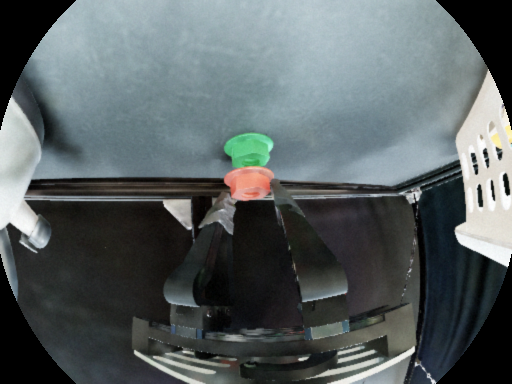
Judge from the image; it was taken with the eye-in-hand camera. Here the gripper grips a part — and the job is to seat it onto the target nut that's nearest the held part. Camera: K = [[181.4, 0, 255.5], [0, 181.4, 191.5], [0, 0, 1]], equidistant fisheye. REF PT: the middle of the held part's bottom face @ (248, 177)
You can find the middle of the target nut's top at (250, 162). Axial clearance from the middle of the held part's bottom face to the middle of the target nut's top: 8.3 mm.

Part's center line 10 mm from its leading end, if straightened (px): (250, 191)
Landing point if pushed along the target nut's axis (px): (247, 166)
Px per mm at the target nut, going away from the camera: 0.6
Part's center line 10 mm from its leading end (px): (250, 190)

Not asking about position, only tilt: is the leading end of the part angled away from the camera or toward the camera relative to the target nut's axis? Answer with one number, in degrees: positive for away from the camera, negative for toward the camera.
5

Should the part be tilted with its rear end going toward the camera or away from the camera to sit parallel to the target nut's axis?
Away

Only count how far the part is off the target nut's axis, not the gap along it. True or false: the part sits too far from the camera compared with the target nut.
True

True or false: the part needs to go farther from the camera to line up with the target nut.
False
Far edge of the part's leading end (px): (250, 186)
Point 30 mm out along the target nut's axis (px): (255, 206)
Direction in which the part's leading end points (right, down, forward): [-0.11, -0.94, 0.33]
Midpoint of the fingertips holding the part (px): (251, 188)
